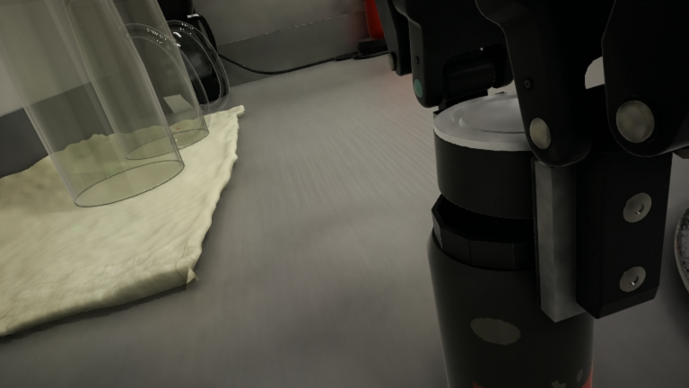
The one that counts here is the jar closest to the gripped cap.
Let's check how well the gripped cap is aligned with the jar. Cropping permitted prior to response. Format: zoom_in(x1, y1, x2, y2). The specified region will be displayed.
zoom_in(319, 0, 689, 370)
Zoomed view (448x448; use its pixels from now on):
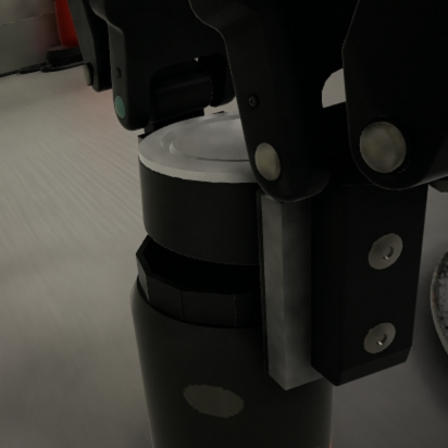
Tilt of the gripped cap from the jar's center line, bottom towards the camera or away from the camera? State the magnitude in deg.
1° towards
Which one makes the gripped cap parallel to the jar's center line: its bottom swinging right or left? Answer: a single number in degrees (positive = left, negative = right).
-3
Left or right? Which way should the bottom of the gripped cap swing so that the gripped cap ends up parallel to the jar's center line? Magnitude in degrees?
3° right
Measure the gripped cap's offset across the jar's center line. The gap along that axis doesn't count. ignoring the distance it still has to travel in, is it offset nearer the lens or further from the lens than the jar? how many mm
further from the lens, 2.8 mm
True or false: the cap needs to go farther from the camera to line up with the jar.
False
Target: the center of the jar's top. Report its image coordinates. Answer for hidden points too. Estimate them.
(223, 246)
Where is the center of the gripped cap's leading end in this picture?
(247, 216)
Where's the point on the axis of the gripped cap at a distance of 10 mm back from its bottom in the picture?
(248, 169)
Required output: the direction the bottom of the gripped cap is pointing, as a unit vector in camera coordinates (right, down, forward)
[0.16, 0.90, 0.41]
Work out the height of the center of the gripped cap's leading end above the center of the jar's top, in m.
0.0053
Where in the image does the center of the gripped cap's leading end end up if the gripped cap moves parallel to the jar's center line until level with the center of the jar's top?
(248, 239)
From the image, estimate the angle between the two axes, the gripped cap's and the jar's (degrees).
3
